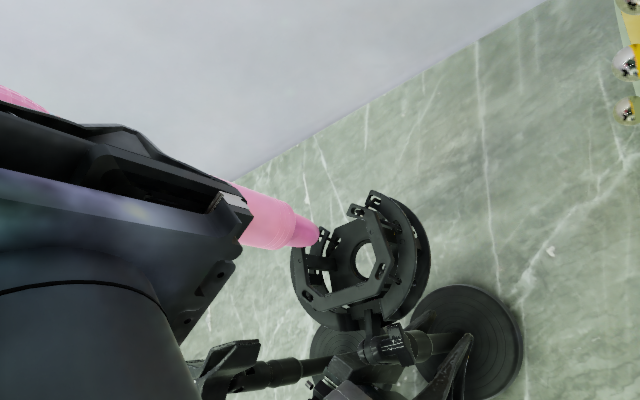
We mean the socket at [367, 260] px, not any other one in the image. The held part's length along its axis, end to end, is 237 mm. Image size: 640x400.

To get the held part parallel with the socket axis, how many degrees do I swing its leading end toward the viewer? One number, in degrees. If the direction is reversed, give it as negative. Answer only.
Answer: 0

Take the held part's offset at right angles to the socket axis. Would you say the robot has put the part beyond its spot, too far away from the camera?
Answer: Yes

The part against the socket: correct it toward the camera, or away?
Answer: toward the camera
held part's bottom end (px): (310, 234)
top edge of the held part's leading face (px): (313, 223)
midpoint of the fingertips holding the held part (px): (88, 159)
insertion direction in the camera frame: [0.59, 0.22, 0.78]
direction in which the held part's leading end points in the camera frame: [0.59, 0.23, 0.77]
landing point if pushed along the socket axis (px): (350, 245)
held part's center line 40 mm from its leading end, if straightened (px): (272, 225)
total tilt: 1 deg
